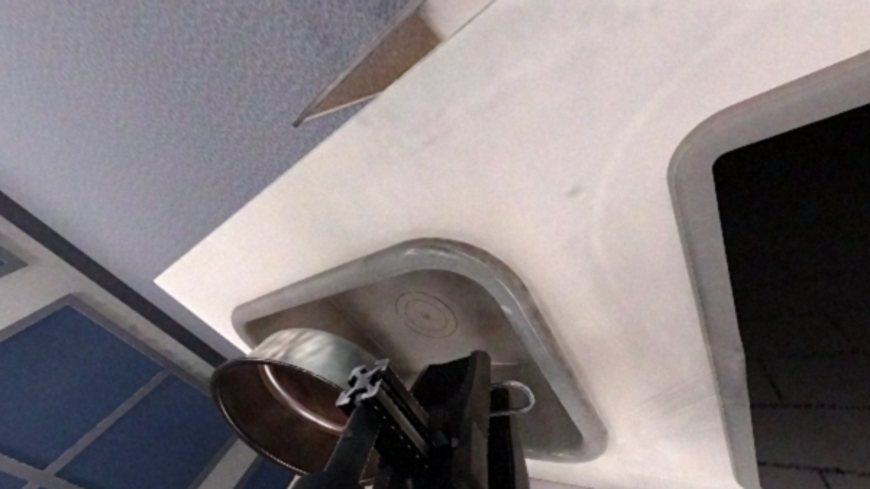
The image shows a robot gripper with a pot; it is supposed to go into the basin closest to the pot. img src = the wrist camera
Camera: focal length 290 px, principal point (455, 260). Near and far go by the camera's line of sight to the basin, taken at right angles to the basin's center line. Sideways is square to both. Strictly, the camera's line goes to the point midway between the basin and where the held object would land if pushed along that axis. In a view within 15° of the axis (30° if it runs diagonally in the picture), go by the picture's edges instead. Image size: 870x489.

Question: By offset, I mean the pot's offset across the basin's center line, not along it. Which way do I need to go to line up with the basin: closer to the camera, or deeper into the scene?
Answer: Deeper into the scene.
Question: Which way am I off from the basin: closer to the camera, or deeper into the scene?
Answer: Closer to the camera.
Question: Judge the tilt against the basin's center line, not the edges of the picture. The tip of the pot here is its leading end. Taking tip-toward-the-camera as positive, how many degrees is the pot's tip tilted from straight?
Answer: -11 degrees
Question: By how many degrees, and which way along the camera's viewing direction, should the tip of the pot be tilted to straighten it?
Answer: 11° toward the camera
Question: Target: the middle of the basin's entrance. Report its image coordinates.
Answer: (389, 385)
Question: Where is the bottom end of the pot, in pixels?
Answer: (333, 383)
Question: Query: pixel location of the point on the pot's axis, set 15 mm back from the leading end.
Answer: (318, 407)
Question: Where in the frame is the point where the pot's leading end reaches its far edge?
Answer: (318, 416)
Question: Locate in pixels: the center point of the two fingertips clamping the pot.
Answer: (471, 379)
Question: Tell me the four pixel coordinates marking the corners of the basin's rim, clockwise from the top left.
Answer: (226, 326), (468, 251), (601, 463), (360, 433)
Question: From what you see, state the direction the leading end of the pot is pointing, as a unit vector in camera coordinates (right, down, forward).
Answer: [0.21, -0.48, 0.85]
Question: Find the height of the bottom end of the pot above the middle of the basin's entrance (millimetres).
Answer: 21
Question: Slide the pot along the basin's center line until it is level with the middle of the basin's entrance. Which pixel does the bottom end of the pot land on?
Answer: (354, 353)
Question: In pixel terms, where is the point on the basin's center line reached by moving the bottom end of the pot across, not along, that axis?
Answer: (373, 416)
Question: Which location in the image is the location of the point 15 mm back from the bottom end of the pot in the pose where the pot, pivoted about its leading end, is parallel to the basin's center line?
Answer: (316, 409)
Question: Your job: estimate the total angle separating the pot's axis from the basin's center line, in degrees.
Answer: 11
